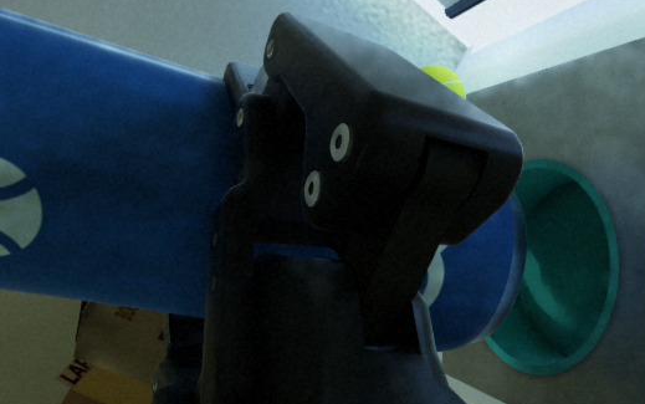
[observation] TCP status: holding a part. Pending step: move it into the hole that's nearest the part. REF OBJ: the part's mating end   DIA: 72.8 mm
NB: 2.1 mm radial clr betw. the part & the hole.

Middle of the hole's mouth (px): [528, 262]
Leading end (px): [477, 258]
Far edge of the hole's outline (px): [470, 256]
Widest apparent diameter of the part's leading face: 166 px
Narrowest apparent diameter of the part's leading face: 91 px
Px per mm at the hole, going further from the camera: 1.8
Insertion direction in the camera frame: [0.87, 0.16, 0.47]
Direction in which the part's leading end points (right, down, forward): [0.89, 0.26, 0.37]
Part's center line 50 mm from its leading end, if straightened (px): [360, 246]
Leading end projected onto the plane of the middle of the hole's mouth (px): [522, 262]
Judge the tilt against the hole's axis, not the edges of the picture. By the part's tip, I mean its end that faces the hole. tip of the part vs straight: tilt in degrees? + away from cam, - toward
-5°
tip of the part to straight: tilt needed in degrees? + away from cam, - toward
+5°
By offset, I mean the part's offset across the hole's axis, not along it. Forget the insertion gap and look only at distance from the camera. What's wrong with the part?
Too far from the camera.
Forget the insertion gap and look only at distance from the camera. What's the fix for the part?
Move it toward the camera.
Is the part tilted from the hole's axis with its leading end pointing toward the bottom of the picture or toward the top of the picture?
Down
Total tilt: 8°
